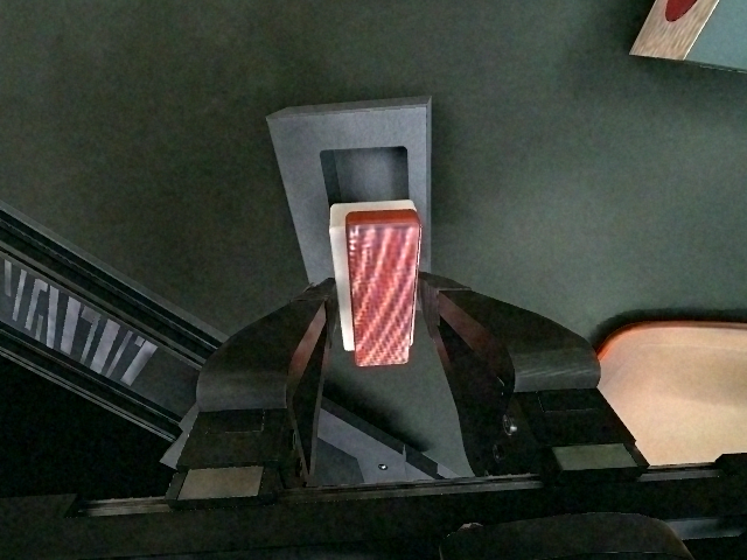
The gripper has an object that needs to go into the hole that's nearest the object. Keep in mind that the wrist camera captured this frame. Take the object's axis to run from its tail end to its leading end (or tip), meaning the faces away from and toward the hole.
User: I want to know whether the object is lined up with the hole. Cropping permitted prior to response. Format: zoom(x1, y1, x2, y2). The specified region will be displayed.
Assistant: zoom(230, 50, 520, 340)
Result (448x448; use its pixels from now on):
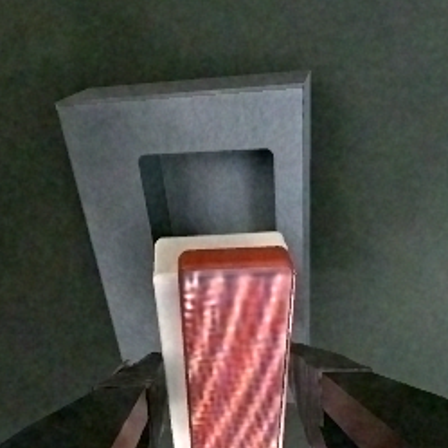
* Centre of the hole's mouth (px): (217, 276)
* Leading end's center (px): (222, 337)
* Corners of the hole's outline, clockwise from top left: (136, 155), (273, 148), (281, 374), (176, 369)
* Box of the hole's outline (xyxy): [136, 148, 281, 374]
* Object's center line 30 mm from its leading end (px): (230, 406)
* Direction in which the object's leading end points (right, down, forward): [-0.07, -0.63, 0.77]
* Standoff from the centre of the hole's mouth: 8.4 mm
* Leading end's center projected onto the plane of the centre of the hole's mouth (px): (227, 322)
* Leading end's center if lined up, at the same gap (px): (211, 290)
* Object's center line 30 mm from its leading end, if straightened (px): (199, 401)
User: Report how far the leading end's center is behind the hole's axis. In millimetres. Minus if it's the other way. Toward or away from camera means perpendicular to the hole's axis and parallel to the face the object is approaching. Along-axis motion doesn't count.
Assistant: 14.2
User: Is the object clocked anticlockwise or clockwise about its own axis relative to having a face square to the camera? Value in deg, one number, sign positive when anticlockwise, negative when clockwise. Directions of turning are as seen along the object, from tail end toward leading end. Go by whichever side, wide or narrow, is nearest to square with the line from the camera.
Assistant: -4
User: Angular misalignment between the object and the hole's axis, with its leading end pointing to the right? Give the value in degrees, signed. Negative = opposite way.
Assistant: -16
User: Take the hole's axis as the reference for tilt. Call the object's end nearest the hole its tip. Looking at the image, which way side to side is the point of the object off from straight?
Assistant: Left
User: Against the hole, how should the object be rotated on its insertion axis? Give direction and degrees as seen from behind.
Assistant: Anticlockwise 5°
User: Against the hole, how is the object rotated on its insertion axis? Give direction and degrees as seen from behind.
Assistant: Clockwise 5°
